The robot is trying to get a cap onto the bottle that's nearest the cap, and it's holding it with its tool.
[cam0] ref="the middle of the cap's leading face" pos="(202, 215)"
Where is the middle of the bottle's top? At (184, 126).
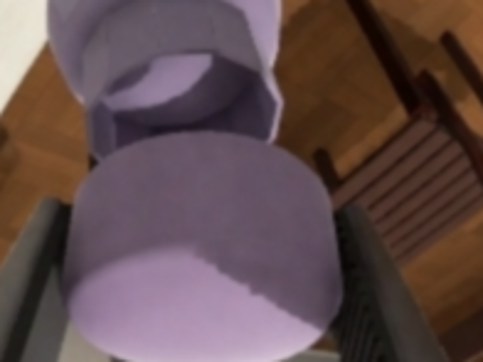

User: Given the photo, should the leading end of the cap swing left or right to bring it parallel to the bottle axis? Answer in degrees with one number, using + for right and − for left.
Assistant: -9.0
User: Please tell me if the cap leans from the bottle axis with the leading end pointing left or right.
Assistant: Right
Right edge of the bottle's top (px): (283, 108)
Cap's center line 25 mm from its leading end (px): (201, 318)
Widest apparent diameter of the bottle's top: 199 px
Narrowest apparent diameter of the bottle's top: 138 px
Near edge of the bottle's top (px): (170, 49)
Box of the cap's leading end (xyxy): [75, 128, 328, 278]
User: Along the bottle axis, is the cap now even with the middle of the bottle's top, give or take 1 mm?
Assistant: No
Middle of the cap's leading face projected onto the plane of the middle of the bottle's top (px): (185, 127)
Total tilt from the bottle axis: 9.0 deg
